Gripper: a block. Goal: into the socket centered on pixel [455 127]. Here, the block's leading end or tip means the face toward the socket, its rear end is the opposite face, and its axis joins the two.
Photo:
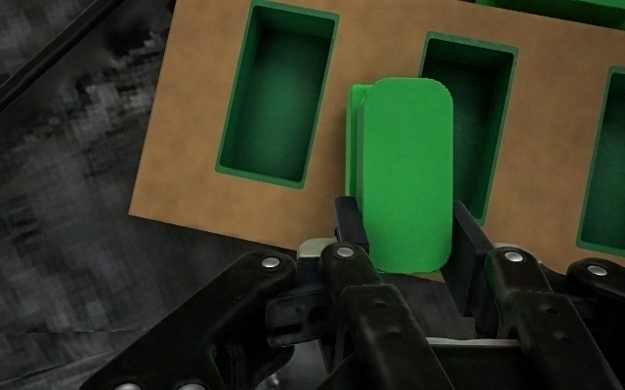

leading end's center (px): [387, 181]
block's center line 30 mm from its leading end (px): [404, 176]
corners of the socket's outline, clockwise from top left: [429, 37], [514, 53], [481, 220], [395, 202]
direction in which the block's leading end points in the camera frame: [-0.03, 0.03, 1.00]
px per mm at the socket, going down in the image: 2.6
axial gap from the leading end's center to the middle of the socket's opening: 4.0 mm
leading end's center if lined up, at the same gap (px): [457, 126]
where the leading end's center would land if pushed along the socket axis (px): [386, 182]
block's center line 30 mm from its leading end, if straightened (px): [396, 174]
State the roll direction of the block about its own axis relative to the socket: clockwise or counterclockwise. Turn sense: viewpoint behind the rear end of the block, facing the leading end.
counterclockwise
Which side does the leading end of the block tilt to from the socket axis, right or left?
left
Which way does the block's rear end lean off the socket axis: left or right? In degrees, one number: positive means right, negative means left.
4.4
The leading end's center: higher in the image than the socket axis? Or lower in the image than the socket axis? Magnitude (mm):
lower, 20.4 mm
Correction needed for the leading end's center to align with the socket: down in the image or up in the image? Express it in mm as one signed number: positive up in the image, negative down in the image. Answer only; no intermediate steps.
20.4
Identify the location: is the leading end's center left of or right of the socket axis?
left
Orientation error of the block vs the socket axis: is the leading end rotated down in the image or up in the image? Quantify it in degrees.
up, 1.3°
